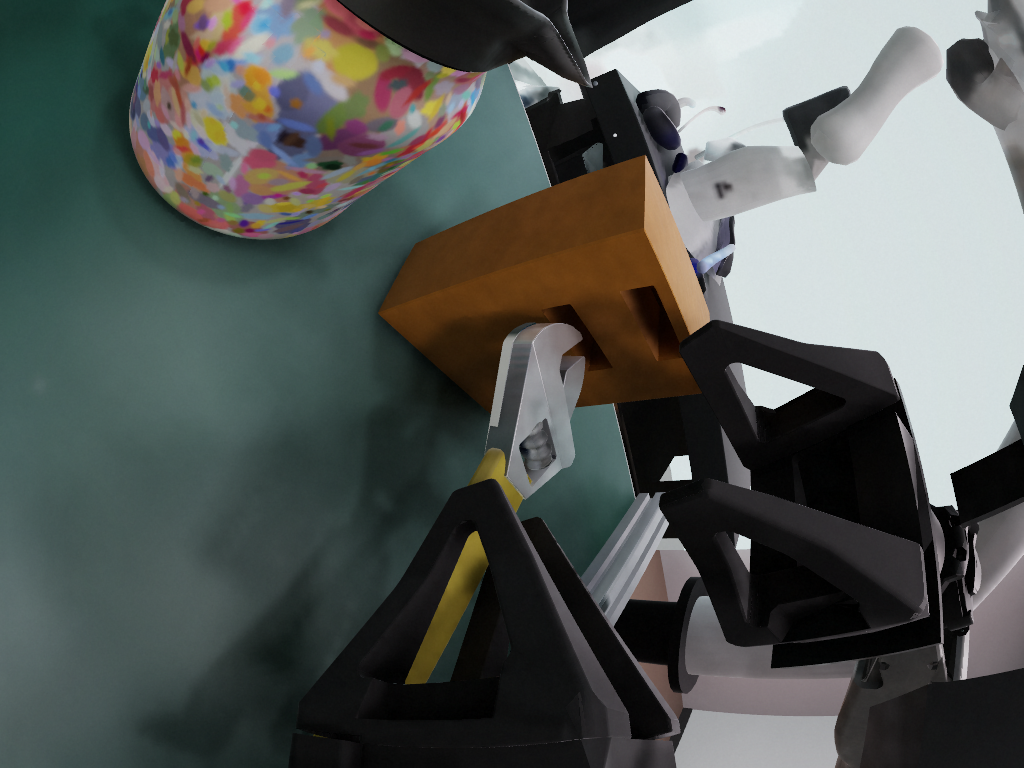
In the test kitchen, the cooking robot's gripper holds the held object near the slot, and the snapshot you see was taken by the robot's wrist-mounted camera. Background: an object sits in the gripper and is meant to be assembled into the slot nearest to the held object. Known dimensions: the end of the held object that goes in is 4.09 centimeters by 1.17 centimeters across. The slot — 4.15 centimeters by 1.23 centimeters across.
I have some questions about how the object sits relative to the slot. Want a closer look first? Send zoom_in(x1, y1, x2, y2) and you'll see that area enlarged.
zoom_in(400, 250, 730, 580)
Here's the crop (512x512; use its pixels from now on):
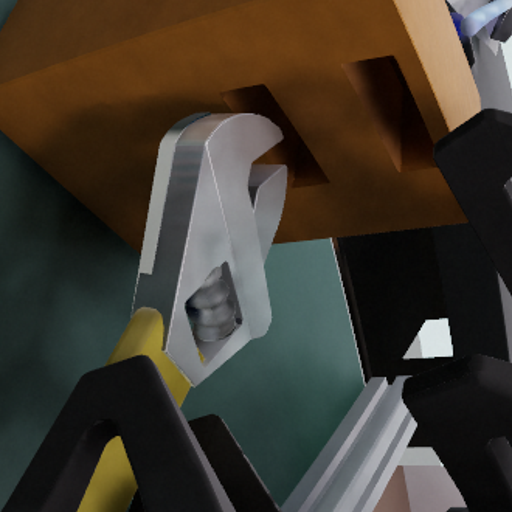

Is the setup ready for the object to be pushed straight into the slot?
Not yet. Swing the object's rear end 13° right and 3° farther from the camera, pivoting on its leading end. Roll it 4° counterclockwise, as seen from its rear end. Move the object 0.42 cm right and 0.67 cm farther from the camera. Then slide it straight in.

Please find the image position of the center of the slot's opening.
(278,140)

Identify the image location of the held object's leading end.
(263,128)

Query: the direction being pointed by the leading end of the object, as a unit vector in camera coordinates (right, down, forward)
[0.44, -0.74, 0.51]

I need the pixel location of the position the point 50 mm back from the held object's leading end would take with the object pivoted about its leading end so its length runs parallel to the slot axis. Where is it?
(225,313)

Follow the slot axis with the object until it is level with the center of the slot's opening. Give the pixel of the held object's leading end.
(265,121)

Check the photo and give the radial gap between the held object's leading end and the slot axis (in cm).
0.79 cm
